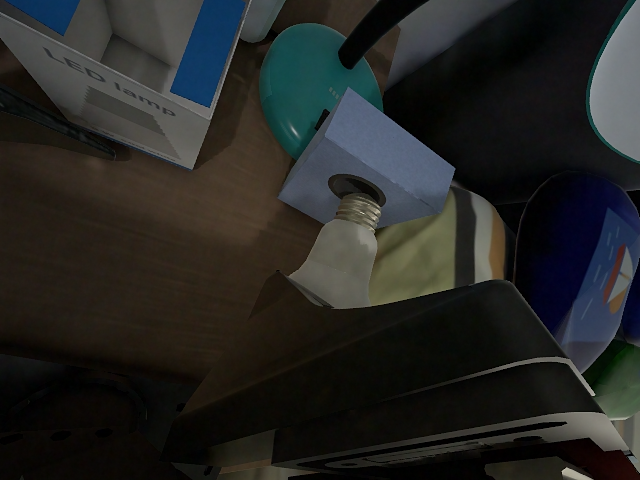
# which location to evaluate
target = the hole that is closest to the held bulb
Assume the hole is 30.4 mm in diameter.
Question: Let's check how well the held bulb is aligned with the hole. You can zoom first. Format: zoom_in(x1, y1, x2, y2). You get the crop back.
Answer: zoom_in(280, 160, 450, 330)
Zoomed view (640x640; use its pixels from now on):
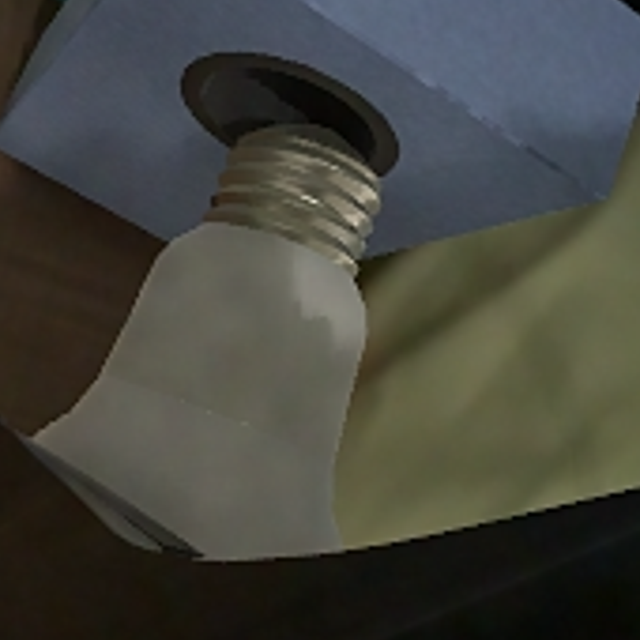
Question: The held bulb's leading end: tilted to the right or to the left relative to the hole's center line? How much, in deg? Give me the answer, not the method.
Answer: left, 2.0 degrees
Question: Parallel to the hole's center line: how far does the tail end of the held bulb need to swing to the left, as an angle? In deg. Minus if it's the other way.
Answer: +2.0
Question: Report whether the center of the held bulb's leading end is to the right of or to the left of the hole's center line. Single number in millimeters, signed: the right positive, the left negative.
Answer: +6
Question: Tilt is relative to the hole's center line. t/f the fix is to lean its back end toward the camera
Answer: true
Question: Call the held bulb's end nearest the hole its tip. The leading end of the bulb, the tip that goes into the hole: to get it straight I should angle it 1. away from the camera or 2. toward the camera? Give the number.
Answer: 1
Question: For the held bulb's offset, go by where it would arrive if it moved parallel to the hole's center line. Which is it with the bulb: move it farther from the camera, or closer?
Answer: Move it farther from the camera, 2 mm.
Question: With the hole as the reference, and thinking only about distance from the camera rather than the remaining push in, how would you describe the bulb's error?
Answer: Closer to the camera than the target
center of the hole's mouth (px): (286, 123)
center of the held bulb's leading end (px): (319, 135)
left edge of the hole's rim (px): (200, 90)
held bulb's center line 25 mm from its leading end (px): (267, 277)
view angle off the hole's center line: 62.9 degrees
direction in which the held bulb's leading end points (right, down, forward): [0.36, -0.92, 0.14]
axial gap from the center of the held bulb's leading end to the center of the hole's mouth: 1 mm
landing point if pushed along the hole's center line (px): (321, 130)
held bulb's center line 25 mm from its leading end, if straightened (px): (264, 271)
